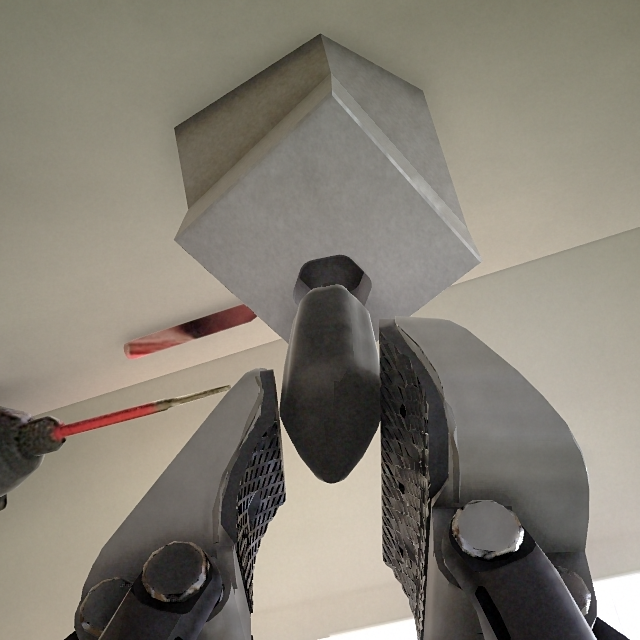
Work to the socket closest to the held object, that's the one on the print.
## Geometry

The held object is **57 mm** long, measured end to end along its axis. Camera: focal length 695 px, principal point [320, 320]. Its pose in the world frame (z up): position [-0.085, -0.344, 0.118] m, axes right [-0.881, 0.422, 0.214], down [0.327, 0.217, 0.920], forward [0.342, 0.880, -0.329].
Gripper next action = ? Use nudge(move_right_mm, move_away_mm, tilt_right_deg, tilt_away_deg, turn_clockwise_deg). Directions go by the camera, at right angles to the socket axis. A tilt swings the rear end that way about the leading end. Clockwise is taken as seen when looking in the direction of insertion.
nudge(0.3, 3.0, 0, -5, 0)

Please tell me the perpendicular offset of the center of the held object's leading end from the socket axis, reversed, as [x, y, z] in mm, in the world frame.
[1.0, 2.0, 2.0]

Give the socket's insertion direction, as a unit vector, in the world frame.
[0.13, 0.66, -0.74]

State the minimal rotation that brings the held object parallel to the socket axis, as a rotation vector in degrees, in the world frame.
[4, -2, -1]
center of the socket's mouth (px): [331, 290]
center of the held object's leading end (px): [330, 291]
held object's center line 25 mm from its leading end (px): [331, 357]
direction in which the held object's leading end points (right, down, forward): [0.01, -0.57, 0.83]
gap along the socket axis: 6.6 mm
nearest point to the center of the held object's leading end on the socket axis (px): [332, 303]
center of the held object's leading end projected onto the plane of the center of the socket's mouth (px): [330, 279]
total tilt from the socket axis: 5 deg
